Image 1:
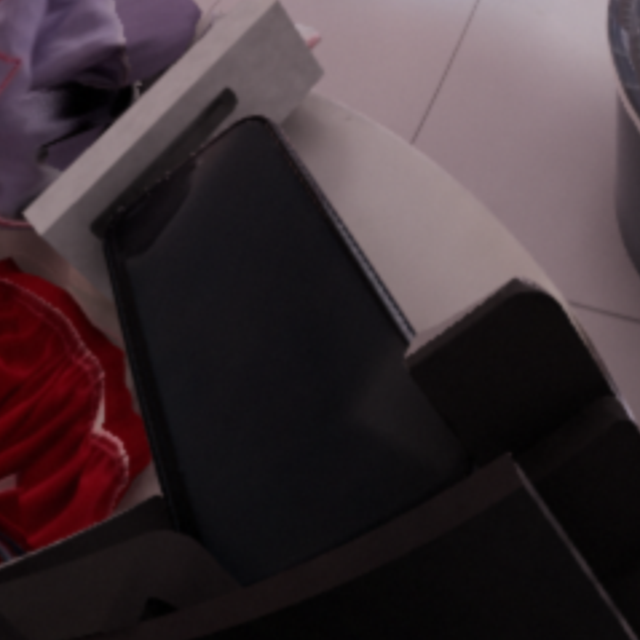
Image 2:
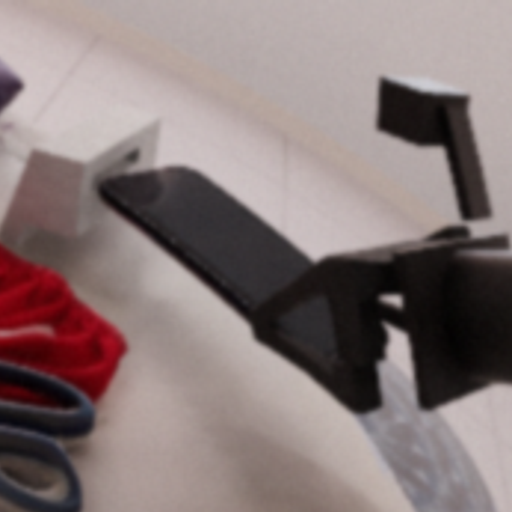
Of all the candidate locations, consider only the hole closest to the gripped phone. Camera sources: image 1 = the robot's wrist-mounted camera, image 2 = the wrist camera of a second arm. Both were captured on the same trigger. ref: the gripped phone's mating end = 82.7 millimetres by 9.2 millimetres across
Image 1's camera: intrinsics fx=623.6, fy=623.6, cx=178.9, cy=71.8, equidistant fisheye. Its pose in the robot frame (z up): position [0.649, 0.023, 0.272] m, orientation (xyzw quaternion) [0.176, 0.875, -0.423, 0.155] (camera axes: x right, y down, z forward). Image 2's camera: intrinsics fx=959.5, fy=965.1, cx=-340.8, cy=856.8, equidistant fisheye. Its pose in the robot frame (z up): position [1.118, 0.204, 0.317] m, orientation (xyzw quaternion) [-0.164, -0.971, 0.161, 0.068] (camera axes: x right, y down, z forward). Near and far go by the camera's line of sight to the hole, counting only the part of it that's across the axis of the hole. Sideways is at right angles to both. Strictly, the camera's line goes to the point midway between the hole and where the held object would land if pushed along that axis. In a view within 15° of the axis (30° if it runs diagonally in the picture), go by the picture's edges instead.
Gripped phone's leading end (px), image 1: (180, 170)
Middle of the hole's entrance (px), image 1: (167, 163)
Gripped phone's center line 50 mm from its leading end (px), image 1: (217, 259)
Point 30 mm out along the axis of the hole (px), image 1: (203, 180)
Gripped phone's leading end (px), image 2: (138, 175)
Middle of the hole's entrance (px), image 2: (116, 169)
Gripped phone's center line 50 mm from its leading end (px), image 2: (203, 224)
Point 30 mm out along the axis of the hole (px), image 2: (166, 185)
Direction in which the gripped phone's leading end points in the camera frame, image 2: [-0.45, -0.82, 0.35]
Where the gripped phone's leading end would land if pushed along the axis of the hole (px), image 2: (116, 168)
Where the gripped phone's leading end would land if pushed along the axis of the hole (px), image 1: (165, 163)

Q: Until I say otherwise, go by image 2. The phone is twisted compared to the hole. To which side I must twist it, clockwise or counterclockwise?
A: Clockwise

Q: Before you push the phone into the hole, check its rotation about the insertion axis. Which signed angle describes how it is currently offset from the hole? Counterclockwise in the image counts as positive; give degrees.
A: +6°

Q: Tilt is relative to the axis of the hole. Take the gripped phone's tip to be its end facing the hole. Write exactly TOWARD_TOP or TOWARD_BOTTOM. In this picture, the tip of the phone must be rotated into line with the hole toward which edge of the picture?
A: TOWARD_BOTTOM

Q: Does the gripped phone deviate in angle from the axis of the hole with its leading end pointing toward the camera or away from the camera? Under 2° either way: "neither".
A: Away

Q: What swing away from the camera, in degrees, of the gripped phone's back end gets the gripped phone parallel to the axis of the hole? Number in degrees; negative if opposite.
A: +20
